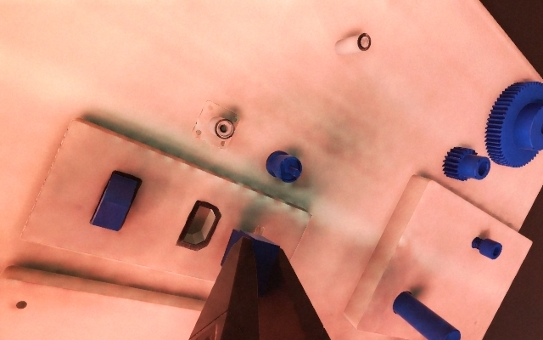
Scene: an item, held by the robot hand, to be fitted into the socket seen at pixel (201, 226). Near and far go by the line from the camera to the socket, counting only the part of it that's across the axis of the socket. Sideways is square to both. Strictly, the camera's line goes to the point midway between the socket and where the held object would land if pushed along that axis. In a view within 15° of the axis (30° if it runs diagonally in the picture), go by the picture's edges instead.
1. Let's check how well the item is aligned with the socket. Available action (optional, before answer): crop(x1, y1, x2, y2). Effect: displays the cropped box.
crop(150, 170, 310, 330)
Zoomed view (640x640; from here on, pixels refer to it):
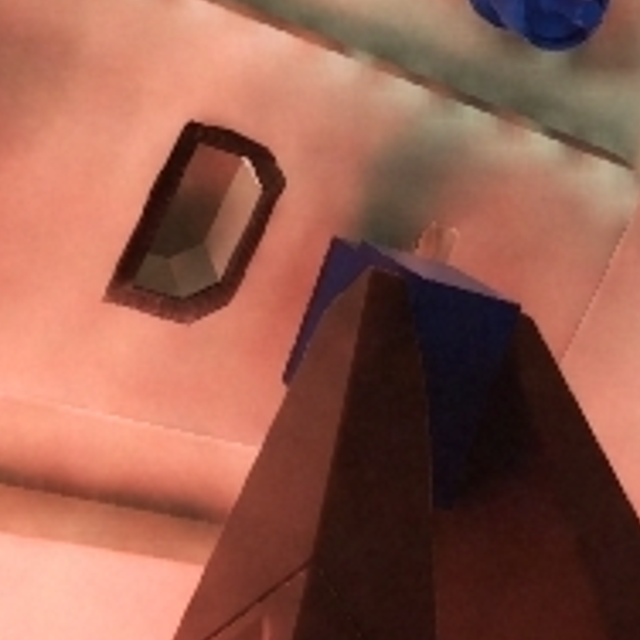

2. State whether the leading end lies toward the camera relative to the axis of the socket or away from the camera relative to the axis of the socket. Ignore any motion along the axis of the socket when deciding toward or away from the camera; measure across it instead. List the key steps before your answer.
Leading end at (340, 316), socket at (204, 227)
Gap along the axis ≈ 5.3 mm
Pushed straight in, it lands at (328, 296)
Its miss has a component of 120.4 px away from the camera
Scale that way ≈ 7.46 px/mm
Offset = 120.4 / 7.46 = 16.1 mm
=> away

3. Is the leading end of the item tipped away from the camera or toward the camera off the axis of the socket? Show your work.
Leading end at (340, 316)
20 mm back along its center line: (408, 372)
If it were straight, that would be at (393, 407)
The difference has a component of 20.0 px toward the camera
At about 8.07 px/mm, that's 20.0 / 8.07 = 2.5 mm
Its tail end leans asin(2.5 / 20) = 7° that way, so its leading end points away from the camera
=> away

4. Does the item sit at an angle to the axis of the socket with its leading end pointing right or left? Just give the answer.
left

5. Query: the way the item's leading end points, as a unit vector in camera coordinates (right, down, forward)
[-0.46, -0.05, 0.88]
